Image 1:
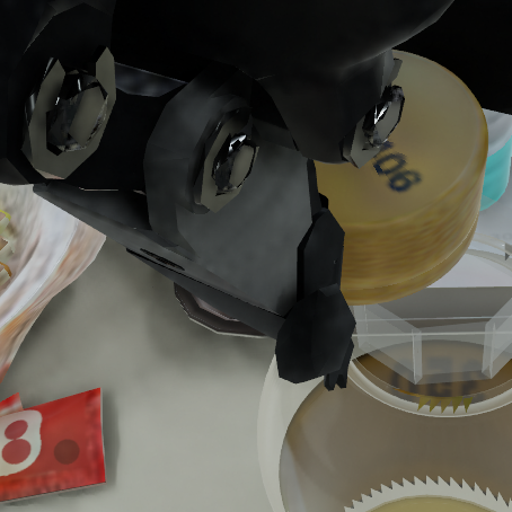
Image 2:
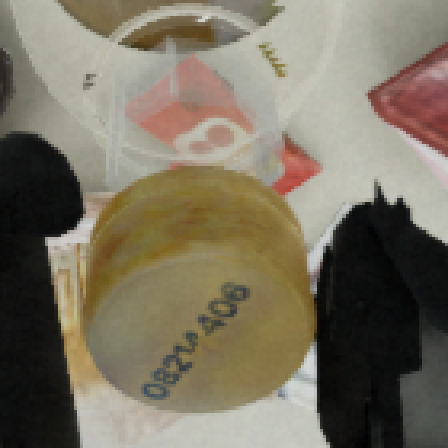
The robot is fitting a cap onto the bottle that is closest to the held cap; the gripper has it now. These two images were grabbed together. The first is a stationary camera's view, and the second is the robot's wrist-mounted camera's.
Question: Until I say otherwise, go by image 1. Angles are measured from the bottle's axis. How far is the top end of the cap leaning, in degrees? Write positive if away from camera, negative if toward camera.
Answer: -2°
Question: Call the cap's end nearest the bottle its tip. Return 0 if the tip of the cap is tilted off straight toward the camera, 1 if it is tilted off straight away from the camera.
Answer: 1
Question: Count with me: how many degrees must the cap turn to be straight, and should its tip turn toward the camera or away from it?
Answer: 2 degrees, toward the camera.
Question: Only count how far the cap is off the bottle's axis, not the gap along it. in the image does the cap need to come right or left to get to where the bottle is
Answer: right
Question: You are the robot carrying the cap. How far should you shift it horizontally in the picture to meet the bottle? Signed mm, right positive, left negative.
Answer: +10.2 mm
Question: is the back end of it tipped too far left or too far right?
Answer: right
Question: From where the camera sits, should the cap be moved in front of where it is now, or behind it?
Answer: in front
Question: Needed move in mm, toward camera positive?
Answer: 5.7 mm
